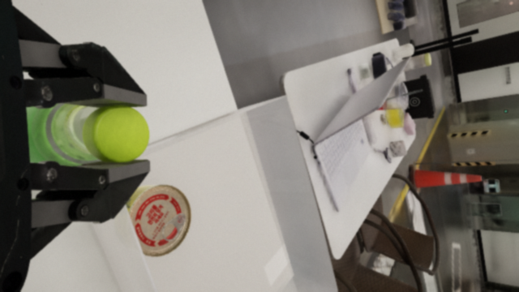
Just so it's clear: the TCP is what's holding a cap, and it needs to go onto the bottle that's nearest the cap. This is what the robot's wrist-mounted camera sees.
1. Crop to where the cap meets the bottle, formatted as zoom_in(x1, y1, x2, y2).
zoom_in(70, 80, 190, 200)
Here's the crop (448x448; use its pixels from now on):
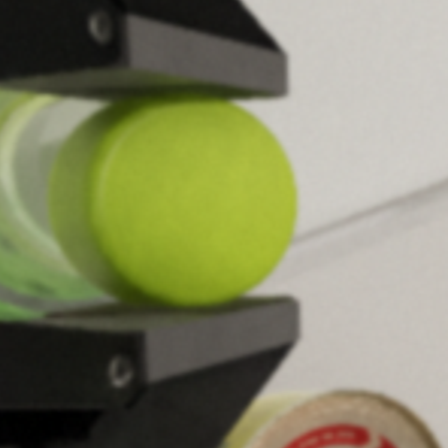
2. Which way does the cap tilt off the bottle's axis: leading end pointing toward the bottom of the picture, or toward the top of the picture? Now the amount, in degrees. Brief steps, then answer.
Leading end at (161, 201)
10 mm back along its center line: (196, 200)
If it were straight, that would be at (192, 193)
The difference has a component of 7.7 px toward the bottom of the picture
At about 7.42 px/mm, that's 7.7 / 7.42 = 1.0 mm
Its rear end leans asin(1.0 / 10) = 6° that way, so its leading end points toward the top of the picture
Final answer: Up, 6 degrees
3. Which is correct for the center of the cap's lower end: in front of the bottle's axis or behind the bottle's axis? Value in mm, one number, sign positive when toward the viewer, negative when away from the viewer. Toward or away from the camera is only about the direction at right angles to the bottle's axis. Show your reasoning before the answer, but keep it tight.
Leading end at (161, 201), bottle at (133, 164)
Gap along the axis ≈ 12.7 mm
Pushed straight on, it lands at (125, 211)
Its miss has a component of 24.7 px toward the viewer
Scale that way ≈ 6.79 px/mm
Offset = 24.7 / 6.79 = 3.6 mm
Final answer: +3.6
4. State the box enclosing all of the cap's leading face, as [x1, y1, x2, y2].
[46, 96, 260, 306]
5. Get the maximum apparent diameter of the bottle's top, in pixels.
183 px
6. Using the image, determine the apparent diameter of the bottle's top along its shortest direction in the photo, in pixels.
163 px
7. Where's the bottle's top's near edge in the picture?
(44, 188)
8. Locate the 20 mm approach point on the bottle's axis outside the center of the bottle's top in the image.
(191, 145)
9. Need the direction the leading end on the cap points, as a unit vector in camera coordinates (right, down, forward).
[-0.79, -0.01, 0.62]
